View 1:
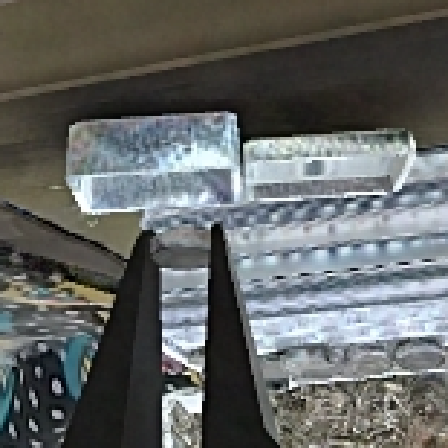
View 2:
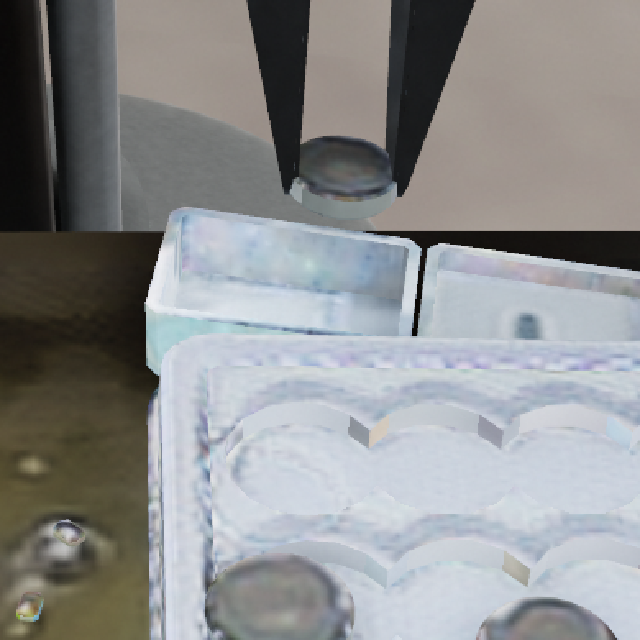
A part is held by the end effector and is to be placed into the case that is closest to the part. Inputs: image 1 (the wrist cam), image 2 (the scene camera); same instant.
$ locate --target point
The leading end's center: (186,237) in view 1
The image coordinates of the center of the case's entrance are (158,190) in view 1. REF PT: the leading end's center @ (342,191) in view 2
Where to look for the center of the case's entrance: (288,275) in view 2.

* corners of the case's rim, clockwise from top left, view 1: (73,178), (232,167), (233,201), (91,211)
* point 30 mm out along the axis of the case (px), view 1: (159,409)
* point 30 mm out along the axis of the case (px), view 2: (303,18)
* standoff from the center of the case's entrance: 0.87 cm
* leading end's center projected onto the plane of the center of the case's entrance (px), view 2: (336,258)
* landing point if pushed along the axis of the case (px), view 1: (185,180)
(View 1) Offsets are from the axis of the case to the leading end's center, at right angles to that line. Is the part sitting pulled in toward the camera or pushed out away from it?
Pulled in toward the camera, 4.2 mm.
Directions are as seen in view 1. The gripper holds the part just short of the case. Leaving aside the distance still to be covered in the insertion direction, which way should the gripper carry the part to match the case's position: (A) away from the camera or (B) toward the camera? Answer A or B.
A
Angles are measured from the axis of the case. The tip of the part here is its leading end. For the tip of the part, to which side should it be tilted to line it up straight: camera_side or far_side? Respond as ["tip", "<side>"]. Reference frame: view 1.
["tip", "camera_side"]
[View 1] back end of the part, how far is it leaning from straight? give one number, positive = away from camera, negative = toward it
-2°
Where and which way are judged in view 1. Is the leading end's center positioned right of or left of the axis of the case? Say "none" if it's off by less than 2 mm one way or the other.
right
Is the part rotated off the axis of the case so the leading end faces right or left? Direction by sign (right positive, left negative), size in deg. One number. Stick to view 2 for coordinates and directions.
0
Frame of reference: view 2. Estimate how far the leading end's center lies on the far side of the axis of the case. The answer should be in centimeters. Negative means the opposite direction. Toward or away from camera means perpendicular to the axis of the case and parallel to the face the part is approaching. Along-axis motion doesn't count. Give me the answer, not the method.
0.35
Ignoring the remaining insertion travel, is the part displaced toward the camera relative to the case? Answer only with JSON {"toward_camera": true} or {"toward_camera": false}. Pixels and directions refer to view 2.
{"toward_camera": false}
